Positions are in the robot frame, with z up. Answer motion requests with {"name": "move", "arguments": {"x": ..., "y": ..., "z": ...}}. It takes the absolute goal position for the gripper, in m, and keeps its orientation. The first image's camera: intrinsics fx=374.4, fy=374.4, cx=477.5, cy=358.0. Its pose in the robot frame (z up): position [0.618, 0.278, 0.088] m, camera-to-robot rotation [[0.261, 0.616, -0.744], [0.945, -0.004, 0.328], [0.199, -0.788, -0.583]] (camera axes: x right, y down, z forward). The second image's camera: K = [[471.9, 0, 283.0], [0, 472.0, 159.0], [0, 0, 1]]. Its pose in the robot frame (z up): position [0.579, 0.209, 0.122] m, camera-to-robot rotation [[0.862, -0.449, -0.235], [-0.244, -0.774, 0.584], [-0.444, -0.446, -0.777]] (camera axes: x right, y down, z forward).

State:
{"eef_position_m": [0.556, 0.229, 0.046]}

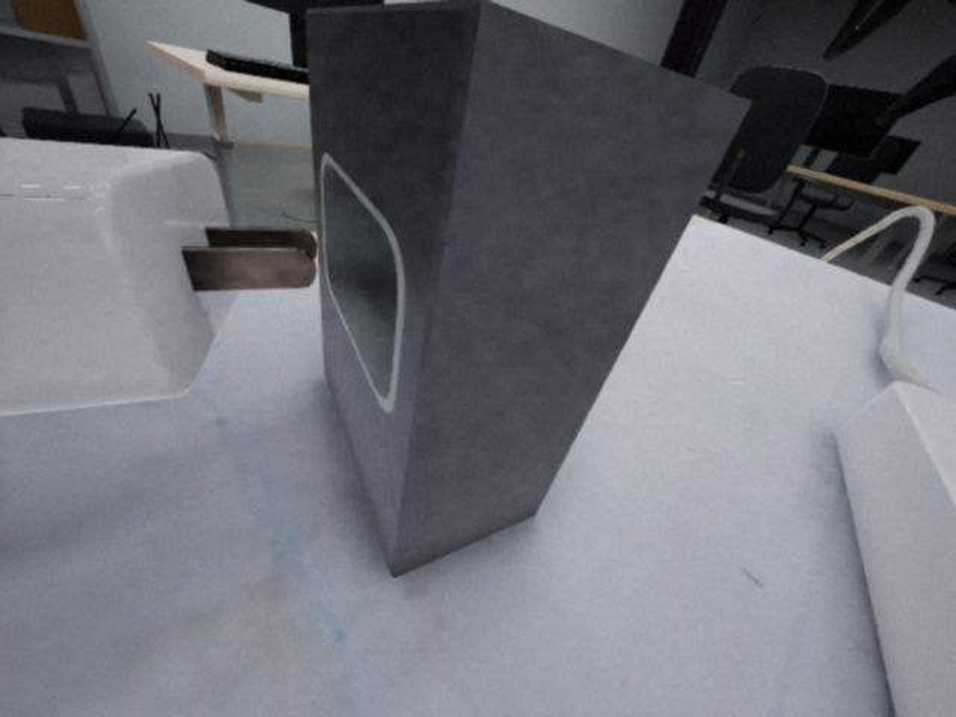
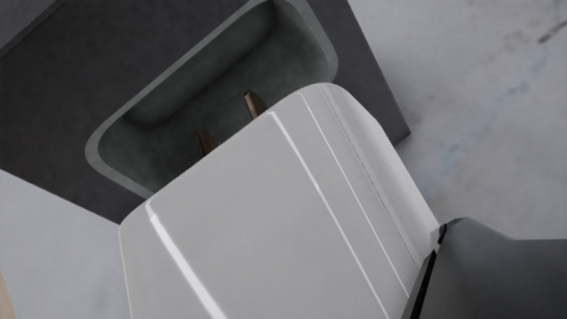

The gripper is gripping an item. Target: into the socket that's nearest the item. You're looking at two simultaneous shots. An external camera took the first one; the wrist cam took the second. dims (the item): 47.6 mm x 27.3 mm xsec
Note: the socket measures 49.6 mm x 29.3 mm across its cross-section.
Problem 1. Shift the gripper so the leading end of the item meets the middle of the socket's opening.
{"name": "move", "arguments": {"x": 0.553, "y": 0.235, "z": 0.042}}
